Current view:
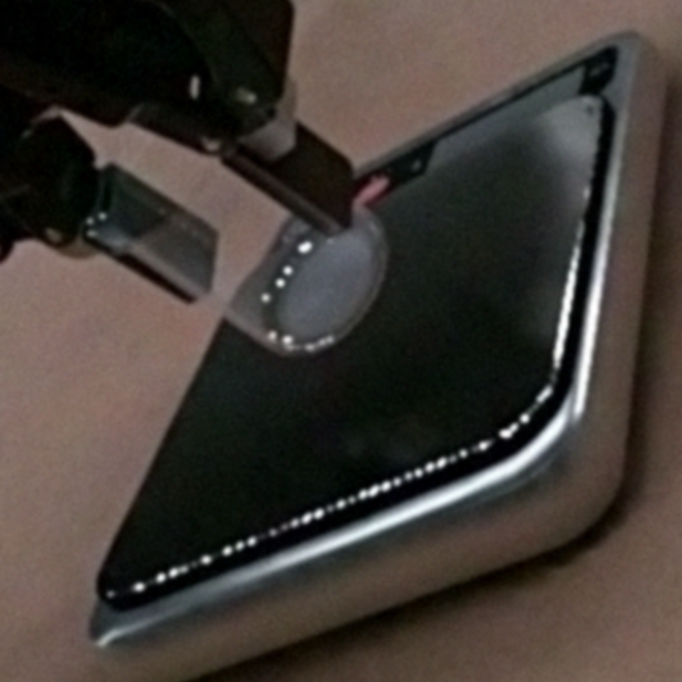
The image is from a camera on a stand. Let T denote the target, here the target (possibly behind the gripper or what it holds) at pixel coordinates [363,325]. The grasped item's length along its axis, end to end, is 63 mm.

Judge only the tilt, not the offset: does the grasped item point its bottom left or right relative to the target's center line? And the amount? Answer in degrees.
11° right
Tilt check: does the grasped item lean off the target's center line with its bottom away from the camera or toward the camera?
Away
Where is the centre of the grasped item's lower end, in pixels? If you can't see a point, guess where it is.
(329,286)
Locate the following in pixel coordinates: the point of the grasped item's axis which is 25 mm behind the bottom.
(264,237)
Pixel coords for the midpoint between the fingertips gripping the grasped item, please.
(272,236)
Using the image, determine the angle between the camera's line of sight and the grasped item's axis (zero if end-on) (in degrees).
55
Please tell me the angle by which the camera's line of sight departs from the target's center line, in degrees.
67
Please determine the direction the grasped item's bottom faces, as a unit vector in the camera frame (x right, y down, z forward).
[0.66, 0.57, 0.49]
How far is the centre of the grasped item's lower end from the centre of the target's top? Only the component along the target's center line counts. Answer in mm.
14.0 mm
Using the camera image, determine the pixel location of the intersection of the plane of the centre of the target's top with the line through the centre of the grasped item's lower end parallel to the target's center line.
(360,325)
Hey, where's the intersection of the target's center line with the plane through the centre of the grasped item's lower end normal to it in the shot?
(331,286)
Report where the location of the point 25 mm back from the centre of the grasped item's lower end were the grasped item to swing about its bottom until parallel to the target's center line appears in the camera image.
(271,215)
